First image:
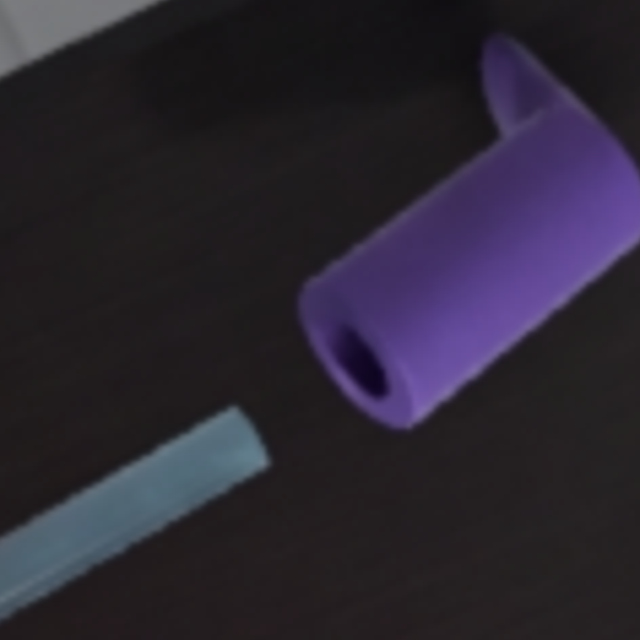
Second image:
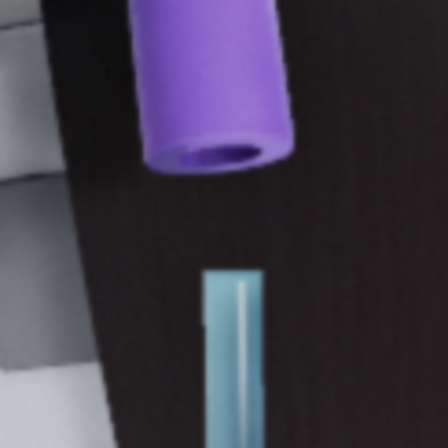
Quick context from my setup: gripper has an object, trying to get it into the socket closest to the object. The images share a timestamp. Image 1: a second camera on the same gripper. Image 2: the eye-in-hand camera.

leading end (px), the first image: (248, 437)
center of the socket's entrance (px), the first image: (354, 358)
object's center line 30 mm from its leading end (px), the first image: (16, 569)
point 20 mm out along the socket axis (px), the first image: (220, 460)
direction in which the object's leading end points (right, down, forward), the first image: [0.86, -0.48, 0.19]
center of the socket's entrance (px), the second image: (219, 156)
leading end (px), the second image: (233, 271)
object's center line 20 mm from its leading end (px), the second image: (234, 420)
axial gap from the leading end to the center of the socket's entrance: 16 mm
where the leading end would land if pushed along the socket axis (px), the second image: (220, 157)
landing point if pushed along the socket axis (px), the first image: (352, 357)

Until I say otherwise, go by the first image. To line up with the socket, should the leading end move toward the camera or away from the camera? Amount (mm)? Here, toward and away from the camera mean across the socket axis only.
0 mm

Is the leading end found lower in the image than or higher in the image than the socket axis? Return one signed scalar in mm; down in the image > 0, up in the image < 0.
0

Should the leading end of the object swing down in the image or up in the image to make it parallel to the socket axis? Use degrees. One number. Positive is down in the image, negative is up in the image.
-7

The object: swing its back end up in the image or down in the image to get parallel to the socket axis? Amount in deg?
down, 7 degrees

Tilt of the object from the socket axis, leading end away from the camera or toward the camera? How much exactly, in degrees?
0 degrees

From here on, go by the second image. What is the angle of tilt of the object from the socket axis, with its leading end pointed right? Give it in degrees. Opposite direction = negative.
6

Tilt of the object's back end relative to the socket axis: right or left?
left
